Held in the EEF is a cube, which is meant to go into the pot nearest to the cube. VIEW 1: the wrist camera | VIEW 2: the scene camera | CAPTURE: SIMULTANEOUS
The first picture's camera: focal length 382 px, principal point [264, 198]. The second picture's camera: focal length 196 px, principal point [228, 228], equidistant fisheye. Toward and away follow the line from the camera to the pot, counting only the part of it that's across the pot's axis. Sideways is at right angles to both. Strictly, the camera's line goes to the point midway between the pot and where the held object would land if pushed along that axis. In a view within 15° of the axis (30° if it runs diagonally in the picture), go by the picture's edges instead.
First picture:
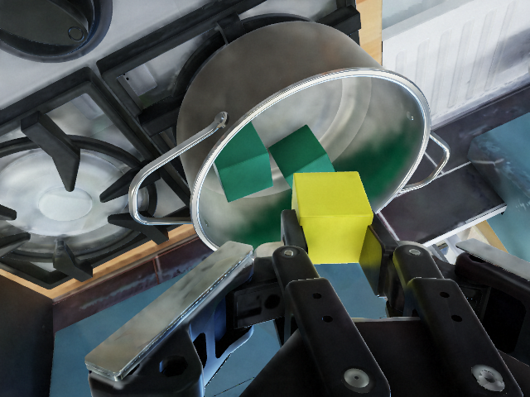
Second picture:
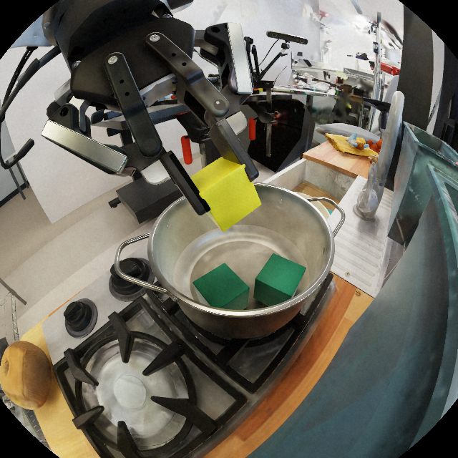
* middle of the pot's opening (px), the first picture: [315, 183]
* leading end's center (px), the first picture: [322, 196]
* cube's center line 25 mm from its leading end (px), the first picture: [331, 234]
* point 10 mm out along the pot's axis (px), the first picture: [324, 198]
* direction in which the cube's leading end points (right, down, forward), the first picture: [-0.03, -0.65, 0.76]
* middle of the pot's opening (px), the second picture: [240, 226]
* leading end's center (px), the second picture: [232, 209]
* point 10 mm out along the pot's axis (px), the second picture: [240, 215]
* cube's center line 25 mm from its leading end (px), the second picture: [215, 178]
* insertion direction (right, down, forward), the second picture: [0.04, 0.73, 0.68]
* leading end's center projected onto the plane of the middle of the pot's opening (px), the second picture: [232, 223]
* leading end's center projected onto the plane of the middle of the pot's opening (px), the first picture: [311, 177]

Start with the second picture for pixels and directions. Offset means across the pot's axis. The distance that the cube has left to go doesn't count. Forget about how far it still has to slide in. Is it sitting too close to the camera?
No

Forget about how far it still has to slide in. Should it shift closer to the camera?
Yes

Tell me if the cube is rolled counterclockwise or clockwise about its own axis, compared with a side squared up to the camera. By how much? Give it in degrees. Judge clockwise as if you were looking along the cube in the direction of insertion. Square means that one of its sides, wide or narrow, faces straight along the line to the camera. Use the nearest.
counterclockwise, 13 degrees

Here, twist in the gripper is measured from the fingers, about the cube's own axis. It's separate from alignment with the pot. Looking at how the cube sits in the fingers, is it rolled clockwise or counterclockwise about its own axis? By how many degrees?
counterclockwise, 1 degree

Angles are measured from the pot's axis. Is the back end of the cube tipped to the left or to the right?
left

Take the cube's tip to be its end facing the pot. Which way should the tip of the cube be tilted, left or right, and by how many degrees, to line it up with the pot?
Left, 21 degrees

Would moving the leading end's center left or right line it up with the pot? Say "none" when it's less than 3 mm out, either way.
right

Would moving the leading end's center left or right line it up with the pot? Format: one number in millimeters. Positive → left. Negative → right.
-5.6
